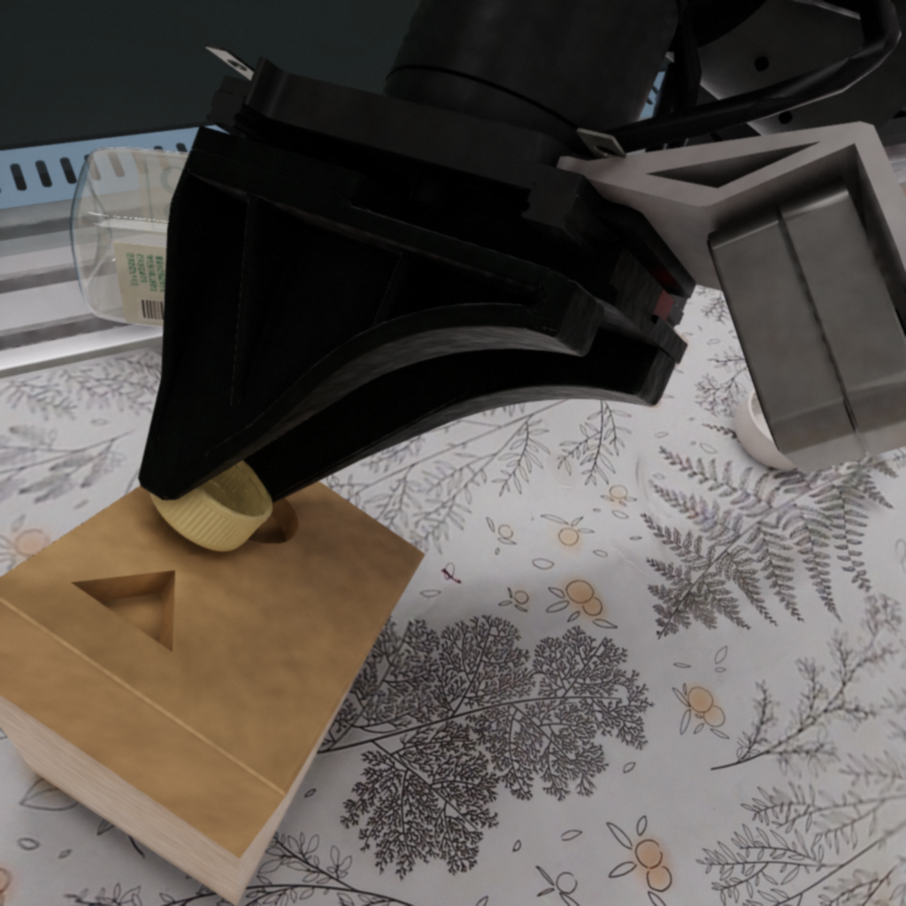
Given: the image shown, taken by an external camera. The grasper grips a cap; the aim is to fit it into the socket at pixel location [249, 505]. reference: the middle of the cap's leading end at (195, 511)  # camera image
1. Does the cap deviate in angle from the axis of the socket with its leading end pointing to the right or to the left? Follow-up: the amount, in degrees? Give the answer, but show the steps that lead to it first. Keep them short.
Leading end at (195, 511)
10 mm back along its center line: (218, 486)
If it were straight, that would be at (211, 483)
The difference has a component of 7.2 px to the right
At about 3.89 px/mm, that's 7.2 / 3.89 = 1.9 mm
Its rear end leans asin(1.9 / 10) = 11° that way, so its leading end points to the left
So: left, 11°

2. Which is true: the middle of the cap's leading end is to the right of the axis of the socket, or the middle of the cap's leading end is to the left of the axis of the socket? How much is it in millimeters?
left, 11.9 mm

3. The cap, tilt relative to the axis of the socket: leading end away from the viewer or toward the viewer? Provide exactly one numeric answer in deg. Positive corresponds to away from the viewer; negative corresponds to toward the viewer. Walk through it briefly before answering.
If it were straight, the cap would be seen about 56° from end-on
It's seen about 61° from end-on
Its rear end leans 61 - 56 = 5° away from the viewer, so its leading end points toward the viewer
So: -5

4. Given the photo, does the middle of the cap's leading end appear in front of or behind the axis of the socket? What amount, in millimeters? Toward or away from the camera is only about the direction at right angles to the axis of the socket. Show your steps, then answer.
Leading end at (195, 511), socket at (249, 505)
Gap along the axis ≈ 4.9 mm
Pushed straight in, it lands at (188, 525)
Its miss has a component of 46.0 px toward the viewer
Scale that way ≈ 2.01 px/mm
Offset = 46.0 / 2.01 = 22.9 mm
So: in front, 22.9 mm
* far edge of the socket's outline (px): (262, 480)
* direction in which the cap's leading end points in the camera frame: [-0.67, 0.69, 0.26]
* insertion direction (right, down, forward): [-0.52, 0.76, 0.39]
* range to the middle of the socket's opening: 26.9 cm
